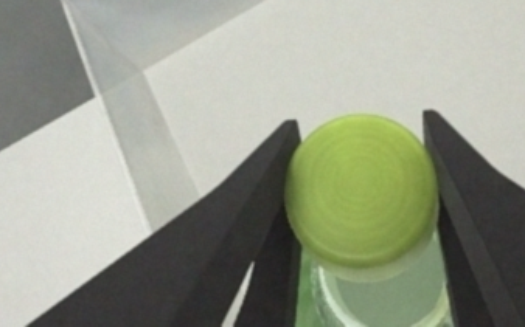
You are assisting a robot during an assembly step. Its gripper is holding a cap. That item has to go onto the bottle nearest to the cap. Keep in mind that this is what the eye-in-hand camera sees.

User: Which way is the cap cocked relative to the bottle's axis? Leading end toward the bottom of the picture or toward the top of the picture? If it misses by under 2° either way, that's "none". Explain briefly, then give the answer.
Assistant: Leading end at (364, 201)
10 mm back along its center line: (359, 183)
If it were straight, that would be at (359, 188)
The difference has a component of 4.9 px toward the top of the picture
At about 5.36 px/mm, that's 4.9 / 5.36 = 0.9 mm
Its top leans asin(0.9 / 10) = 5° that way, so its leading end points toward the bottom of the picture
Answer: down

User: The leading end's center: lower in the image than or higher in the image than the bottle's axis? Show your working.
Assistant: Leading end at (364, 201), bottle at (384, 254)
Gap along the axis ≈ 3.2 mm
Pushed straight on, it lands at (365, 204)
Its miss has a component of 50.6 px toward the top of the picture
Scale that way ≈ 5.19 px/mm
Offset = 50.6 / 5.19 = 9.7 mm
Answer: higher

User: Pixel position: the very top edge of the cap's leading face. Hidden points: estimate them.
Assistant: (362, 133)

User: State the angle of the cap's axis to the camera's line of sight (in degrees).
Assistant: 19°
